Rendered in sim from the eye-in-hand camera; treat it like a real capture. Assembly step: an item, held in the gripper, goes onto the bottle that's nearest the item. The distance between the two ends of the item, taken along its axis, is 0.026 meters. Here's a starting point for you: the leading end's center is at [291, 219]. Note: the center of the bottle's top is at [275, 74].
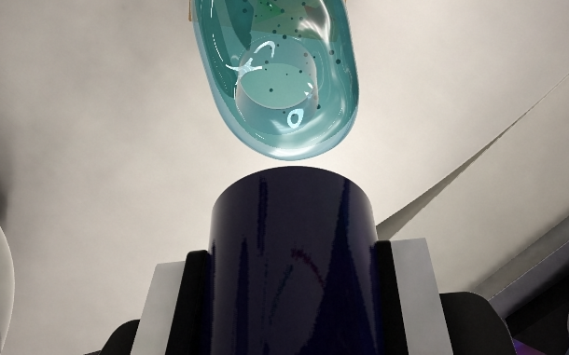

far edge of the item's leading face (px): [291, 263]
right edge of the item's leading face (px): [371, 217]
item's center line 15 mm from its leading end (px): [296, 317]
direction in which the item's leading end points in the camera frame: [-0.03, -0.73, 0.68]
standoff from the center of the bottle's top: 40.2 mm
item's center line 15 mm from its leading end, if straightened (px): [294, 305]
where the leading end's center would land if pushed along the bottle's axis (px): [287, 78]
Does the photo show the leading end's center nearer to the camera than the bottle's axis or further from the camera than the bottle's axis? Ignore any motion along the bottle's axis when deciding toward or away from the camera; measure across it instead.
further
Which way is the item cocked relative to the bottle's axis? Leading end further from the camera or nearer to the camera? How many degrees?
nearer, 9°
